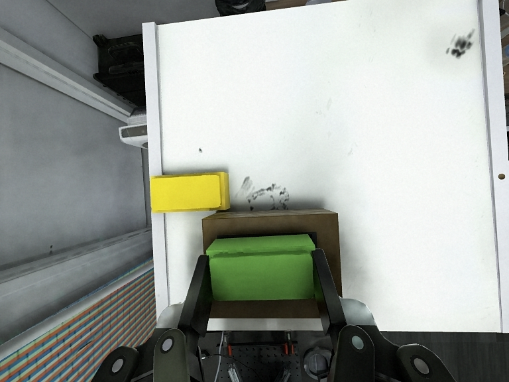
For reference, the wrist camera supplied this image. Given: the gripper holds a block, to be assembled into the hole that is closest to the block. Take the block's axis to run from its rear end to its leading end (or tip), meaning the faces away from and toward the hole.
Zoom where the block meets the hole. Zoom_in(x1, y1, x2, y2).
zoom_in(180, 160, 390, 370)
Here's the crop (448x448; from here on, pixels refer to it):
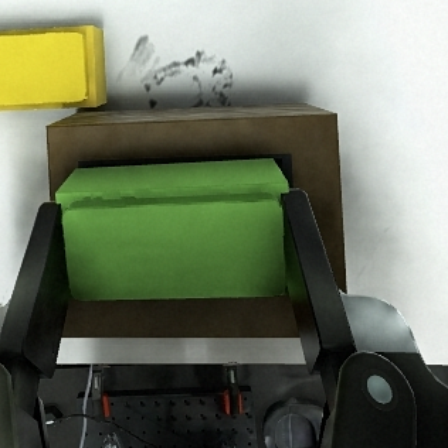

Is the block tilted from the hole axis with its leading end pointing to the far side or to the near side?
near side

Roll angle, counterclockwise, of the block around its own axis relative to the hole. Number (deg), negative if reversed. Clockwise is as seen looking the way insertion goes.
+1

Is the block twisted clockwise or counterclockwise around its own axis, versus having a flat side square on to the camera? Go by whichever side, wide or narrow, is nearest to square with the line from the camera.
counterclockwise

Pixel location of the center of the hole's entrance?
[185, 210]

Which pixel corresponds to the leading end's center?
[175, 210]

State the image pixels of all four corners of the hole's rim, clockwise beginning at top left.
[87, 165], [282, 158], [287, 258], [92, 261]

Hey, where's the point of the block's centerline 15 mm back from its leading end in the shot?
[173, 235]

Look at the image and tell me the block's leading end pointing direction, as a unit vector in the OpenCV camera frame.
[0.08, -0.09, 0.99]

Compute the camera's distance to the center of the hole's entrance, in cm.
13.7 cm

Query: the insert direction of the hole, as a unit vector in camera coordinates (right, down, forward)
[0.08, 0.00, 1.00]

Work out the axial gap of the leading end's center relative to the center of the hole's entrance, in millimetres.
2

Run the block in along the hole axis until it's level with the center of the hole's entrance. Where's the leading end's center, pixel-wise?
[176, 208]

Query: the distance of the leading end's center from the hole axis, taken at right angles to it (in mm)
3
